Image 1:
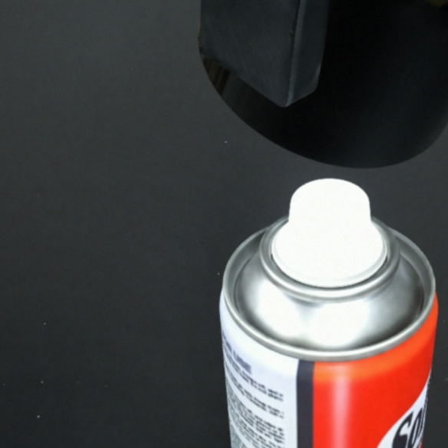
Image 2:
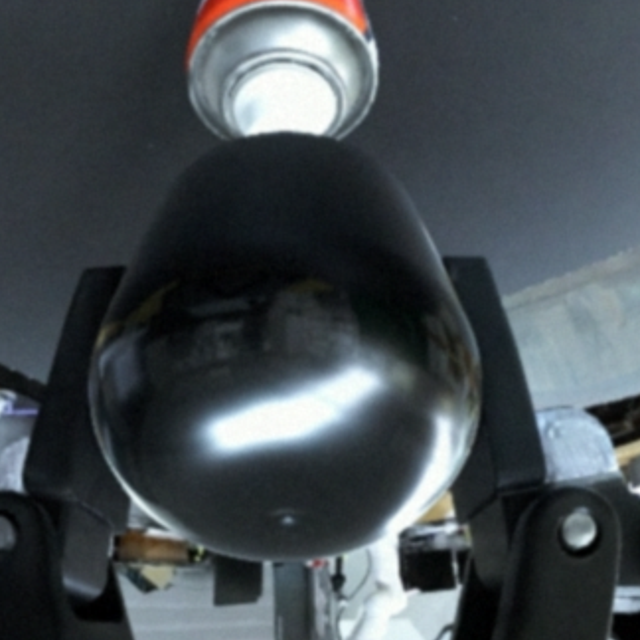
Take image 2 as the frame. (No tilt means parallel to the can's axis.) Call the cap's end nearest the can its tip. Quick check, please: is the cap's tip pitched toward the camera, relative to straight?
No

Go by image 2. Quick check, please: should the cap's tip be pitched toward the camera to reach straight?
Yes

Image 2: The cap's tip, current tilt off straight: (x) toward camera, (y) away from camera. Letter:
y

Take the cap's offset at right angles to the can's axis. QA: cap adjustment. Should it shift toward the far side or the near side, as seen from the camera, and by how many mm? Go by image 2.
Near side, 0.9 mm

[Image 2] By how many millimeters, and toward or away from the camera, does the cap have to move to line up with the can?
0.9 mm toward the camera.
